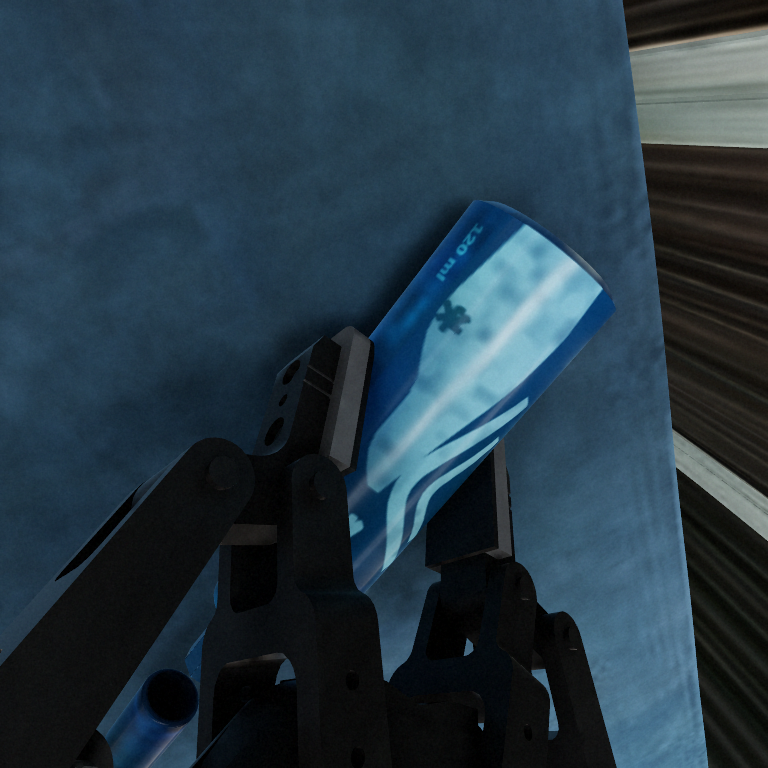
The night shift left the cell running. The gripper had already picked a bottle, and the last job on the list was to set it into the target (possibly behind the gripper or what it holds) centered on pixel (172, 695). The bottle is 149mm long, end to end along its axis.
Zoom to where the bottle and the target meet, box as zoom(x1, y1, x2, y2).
zoom(120, 620, 260, 760)
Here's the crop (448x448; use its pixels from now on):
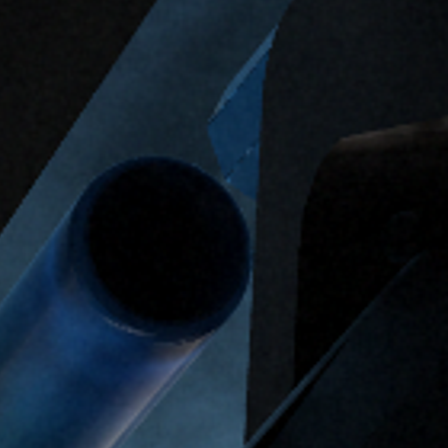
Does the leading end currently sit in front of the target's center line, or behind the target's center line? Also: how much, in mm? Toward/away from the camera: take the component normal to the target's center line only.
1.8 mm behind
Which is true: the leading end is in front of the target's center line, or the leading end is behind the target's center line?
behind
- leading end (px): x=275, y=142
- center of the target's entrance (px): x=167, y=240
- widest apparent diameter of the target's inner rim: 163 px
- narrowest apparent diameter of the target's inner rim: 145 px
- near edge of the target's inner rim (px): x=118, y=300
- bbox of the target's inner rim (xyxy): [88, 164, 242, 321]
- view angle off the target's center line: 43°
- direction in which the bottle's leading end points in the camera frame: [-0.61, 0.77, 0.20]
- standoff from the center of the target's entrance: 14.0 mm
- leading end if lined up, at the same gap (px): x=247, y=139
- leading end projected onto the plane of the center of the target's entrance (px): x=196, y=242
